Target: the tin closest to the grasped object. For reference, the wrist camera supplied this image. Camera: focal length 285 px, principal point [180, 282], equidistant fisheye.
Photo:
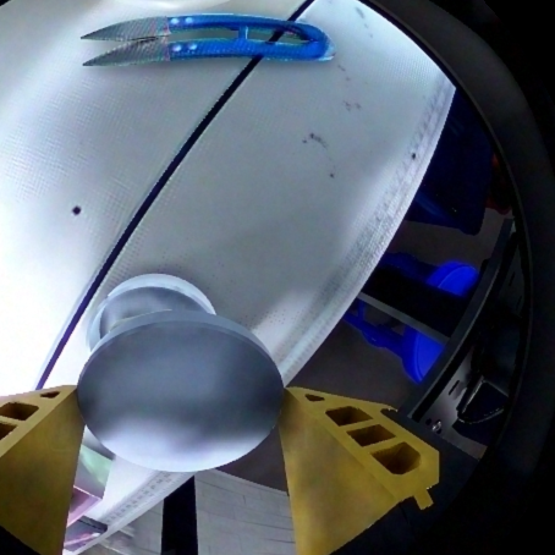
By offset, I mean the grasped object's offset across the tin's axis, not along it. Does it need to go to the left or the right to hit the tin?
left
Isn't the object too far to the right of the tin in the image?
Yes
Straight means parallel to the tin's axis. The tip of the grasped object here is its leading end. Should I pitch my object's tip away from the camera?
Yes.
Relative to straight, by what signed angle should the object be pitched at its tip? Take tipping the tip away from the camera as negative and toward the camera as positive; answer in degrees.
-5°
